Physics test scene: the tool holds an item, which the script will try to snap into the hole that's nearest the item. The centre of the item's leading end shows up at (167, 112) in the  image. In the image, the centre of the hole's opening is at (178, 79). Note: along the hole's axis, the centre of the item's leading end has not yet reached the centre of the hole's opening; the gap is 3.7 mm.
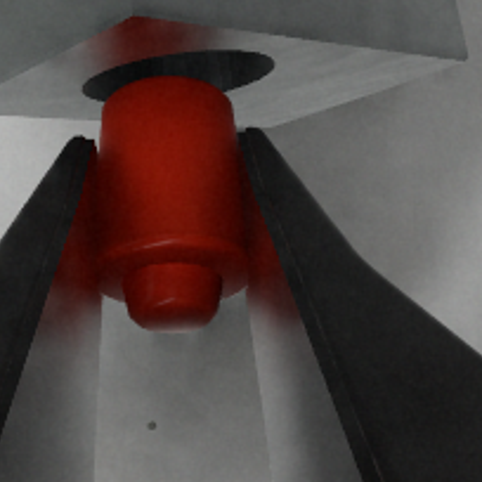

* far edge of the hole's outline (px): (181, 100)
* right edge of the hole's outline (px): (275, 66)
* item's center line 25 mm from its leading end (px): (172, 293)
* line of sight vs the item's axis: 57°
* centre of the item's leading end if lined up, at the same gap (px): (182, 107)
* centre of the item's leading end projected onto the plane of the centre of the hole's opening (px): (163, 84)
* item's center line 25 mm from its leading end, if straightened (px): (193, 306)

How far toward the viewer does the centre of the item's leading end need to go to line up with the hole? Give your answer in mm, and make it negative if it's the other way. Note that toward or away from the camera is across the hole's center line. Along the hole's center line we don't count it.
1.7

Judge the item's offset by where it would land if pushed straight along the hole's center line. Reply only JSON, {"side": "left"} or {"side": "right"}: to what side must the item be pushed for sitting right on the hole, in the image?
{"side": "right"}

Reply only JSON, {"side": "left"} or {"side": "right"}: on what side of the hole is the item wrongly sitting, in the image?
{"side": "left"}

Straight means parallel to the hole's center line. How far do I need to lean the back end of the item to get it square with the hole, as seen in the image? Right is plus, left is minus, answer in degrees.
5°

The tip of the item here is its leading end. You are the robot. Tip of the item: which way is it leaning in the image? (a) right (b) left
a

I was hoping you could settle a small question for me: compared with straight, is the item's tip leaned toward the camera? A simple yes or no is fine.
No

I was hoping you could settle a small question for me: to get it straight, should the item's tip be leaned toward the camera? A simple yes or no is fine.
Yes
